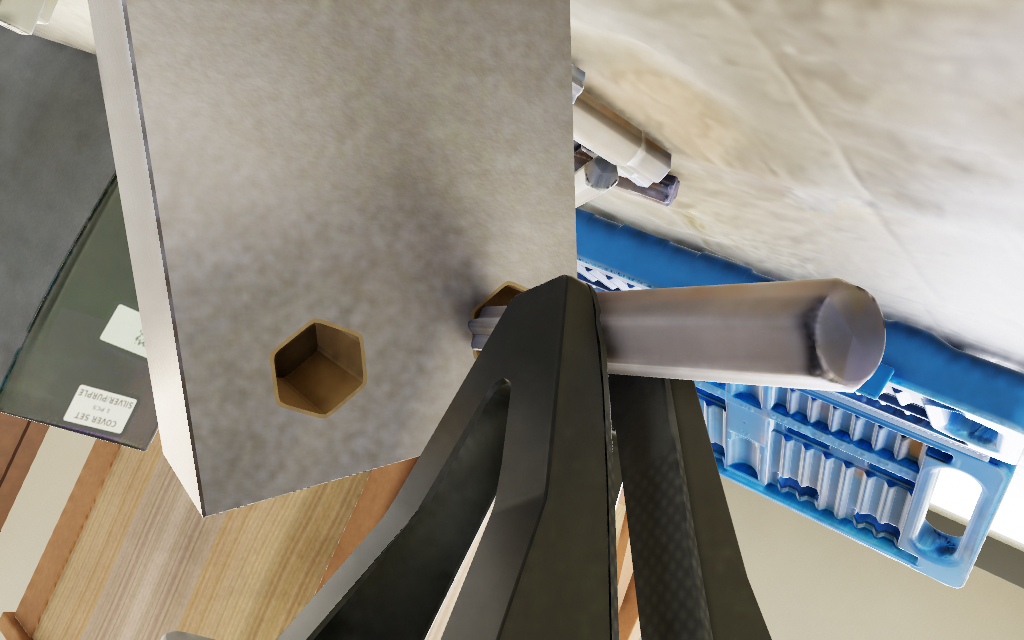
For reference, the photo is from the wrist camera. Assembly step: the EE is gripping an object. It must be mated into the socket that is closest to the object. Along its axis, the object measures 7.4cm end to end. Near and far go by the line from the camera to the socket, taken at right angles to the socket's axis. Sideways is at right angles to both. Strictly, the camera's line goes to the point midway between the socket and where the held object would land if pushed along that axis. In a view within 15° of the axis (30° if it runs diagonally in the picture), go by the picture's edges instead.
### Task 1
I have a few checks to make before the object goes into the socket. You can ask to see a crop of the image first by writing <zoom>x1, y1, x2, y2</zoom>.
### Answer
<zoom>320, 240, 560, 480</zoom>
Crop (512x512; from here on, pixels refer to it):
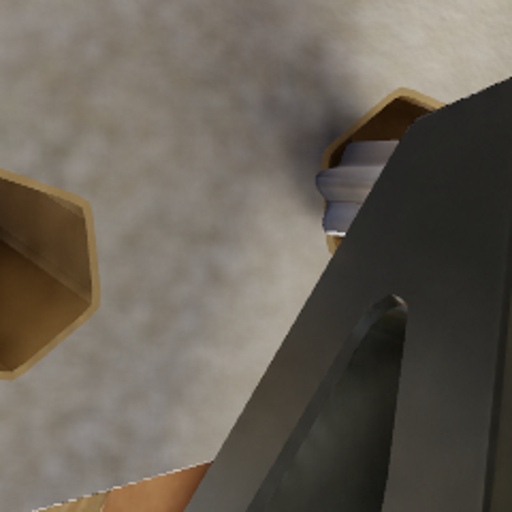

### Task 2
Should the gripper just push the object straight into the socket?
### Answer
Not yet. Tilt the object's back end 11° down in the image and 8° farther from the camera, pivoting on its leading end. Move the object 2.2 mm up in the image and 4.3 mm farther from the camera. Then guide it straight in.

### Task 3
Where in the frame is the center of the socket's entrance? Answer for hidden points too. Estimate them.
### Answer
[405, 185]

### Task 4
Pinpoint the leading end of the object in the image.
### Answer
[357, 195]

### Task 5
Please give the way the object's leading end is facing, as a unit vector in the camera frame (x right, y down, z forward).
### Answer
[-0.48, 0.01, 0.88]

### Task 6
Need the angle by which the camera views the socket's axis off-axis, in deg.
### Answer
34

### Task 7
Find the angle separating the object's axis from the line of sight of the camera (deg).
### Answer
27

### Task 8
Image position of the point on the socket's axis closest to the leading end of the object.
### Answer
[412, 188]

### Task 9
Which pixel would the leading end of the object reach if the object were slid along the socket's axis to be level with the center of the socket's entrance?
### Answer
[351, 192]
